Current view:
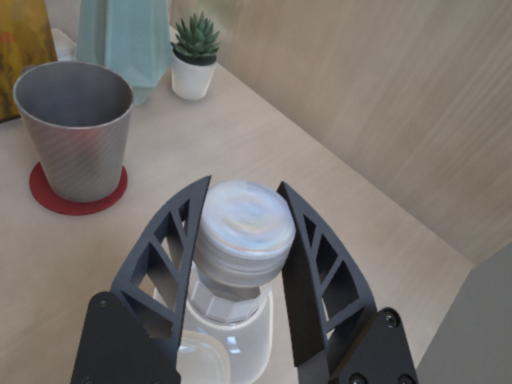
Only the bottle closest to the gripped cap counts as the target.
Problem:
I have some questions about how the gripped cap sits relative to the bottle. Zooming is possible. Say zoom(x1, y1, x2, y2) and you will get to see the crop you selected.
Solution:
zoom(130, 180, 300, 350)
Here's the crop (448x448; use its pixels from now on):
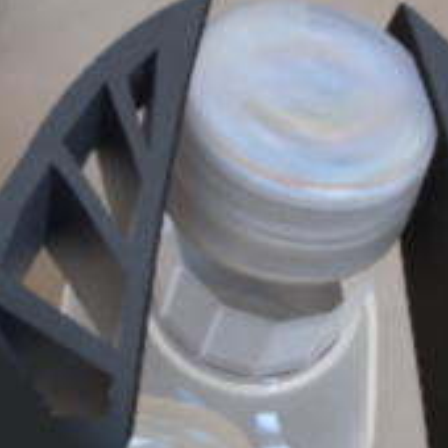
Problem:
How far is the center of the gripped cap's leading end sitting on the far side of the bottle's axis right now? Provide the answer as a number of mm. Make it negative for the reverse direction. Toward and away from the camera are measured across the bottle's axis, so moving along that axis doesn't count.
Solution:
6.6
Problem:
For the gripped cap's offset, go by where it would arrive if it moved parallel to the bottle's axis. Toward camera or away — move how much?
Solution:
6.6 mm toward the camera.
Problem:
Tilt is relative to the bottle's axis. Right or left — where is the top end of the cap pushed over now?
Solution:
It is pushed over to the left.
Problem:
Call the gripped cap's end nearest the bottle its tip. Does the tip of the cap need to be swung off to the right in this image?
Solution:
No.
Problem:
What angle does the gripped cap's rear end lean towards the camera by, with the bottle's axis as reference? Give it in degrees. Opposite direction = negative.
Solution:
-5
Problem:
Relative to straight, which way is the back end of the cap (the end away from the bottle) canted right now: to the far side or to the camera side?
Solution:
Far side
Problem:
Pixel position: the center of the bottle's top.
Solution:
(276, 223)
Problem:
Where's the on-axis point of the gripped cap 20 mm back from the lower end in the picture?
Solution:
(312, 87)
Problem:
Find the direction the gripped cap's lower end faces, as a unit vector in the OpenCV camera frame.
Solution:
[-0.25, 0.71, 0.65]
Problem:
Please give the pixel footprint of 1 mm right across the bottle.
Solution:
6.5
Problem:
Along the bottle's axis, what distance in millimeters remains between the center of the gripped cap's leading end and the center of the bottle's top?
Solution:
3.4 mm
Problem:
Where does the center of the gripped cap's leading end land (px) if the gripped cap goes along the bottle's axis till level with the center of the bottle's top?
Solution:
(278, 185)
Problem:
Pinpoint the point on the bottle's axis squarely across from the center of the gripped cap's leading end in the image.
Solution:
(281, 212)
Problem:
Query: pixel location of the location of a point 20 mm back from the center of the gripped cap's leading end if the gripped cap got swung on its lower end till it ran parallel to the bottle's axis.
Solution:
(314, 98)
